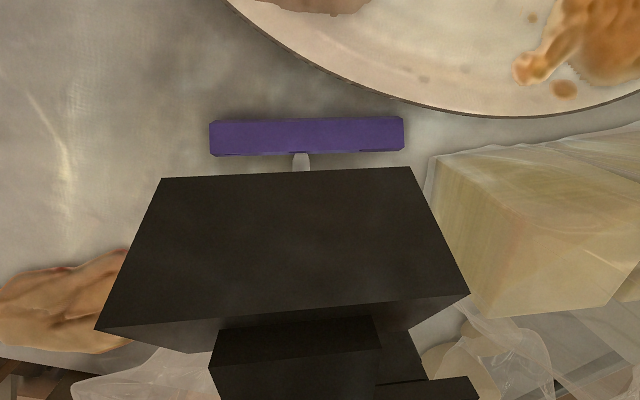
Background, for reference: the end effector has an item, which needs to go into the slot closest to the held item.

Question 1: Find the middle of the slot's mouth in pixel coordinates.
(297, 152)
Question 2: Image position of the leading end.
(301, 153)
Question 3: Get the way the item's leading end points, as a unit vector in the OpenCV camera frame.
[-0.01, -0.97, -0.22]
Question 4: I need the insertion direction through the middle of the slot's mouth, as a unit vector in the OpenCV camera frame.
[-0.04, -1.00, 0.03]
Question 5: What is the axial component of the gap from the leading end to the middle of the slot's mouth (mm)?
1 mm
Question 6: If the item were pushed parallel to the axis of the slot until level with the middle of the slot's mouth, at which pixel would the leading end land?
(300, 151)
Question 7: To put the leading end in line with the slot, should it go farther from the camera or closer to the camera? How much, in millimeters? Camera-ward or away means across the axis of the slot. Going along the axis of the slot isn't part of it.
Hard to tell from this view: probably between 1 mm farther and 13 mm farther. I'd look again from closer, or from another side.
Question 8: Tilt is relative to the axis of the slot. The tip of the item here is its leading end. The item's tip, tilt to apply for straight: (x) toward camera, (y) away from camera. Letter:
y
